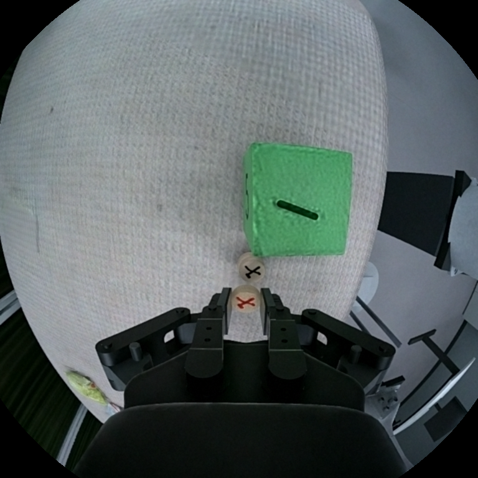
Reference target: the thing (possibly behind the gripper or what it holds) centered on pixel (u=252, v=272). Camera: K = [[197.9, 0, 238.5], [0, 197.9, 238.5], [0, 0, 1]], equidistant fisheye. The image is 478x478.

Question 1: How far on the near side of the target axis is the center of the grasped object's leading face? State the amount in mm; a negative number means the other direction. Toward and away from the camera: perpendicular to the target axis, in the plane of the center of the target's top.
-9.1

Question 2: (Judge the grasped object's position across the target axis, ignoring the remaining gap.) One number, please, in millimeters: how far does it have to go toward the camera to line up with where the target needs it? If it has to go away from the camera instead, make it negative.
+9.1 mm

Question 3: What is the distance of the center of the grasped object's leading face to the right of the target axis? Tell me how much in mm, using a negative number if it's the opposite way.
-9.3

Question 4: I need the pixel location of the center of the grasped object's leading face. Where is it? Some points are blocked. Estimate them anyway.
[246, 294]

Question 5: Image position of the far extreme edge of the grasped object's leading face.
[248, 305]

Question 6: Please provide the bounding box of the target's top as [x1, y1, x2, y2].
[239, 260, 265, 283]

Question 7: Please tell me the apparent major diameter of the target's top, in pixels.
26 px

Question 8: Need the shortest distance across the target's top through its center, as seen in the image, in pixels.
23 px

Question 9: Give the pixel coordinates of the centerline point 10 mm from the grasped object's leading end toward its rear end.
[245, 303]

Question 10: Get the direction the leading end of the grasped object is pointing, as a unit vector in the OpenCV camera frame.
[0.04, -0.42, 0.91]

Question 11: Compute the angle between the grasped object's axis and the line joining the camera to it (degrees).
40.8°

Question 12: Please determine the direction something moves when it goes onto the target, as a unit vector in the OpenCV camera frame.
[-0.04, -0.29, 0.96]

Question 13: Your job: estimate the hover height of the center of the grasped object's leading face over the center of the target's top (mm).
20.8 mm

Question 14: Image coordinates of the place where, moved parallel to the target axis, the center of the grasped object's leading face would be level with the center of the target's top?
[244, 282]

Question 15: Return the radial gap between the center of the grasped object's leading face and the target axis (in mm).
13.0 mm
